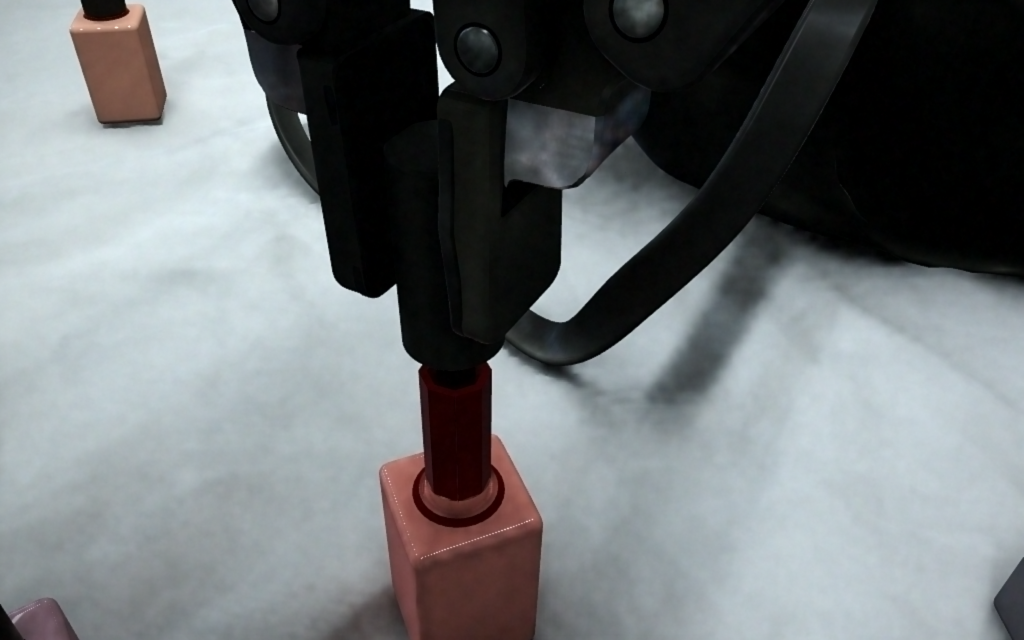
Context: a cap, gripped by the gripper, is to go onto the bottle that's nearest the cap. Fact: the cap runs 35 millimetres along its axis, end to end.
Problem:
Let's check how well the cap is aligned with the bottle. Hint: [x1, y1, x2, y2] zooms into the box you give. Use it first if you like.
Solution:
[310, 260, 510, 460]
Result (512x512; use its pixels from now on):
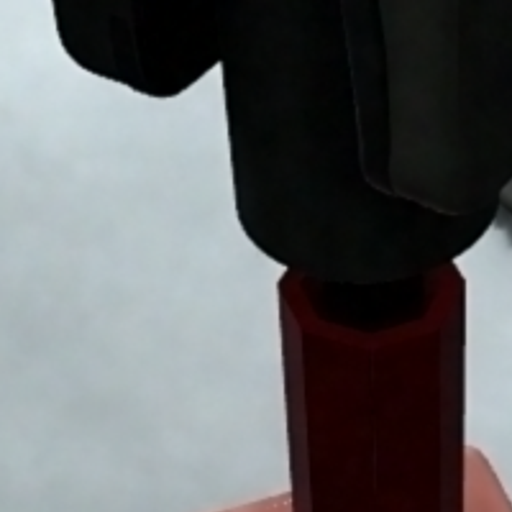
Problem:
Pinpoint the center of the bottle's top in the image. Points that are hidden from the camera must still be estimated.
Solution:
(371, 282)
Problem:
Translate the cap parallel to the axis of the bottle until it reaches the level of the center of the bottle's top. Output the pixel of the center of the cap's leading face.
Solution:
(371, 311)
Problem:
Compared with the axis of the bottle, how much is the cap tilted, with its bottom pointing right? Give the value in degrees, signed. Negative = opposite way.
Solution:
+1
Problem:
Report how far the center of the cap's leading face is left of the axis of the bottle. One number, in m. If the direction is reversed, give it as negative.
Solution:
0.000
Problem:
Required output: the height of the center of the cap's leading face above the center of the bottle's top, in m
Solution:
0.010
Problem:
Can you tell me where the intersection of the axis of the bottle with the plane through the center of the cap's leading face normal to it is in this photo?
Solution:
(368, 168)
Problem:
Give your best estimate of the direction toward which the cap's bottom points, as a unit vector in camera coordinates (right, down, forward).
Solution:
[0.00, 0.78, 0.63]
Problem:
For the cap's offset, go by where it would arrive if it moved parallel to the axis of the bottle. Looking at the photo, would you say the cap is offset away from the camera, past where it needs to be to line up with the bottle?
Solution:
No
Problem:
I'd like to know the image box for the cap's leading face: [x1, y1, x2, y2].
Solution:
[235, 116, 499, 285]
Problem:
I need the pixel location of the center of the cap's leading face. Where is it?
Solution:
(368, 197)
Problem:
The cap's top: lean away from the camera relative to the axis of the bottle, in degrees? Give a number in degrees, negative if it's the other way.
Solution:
+1
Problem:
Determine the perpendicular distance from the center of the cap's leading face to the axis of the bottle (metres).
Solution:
0.003
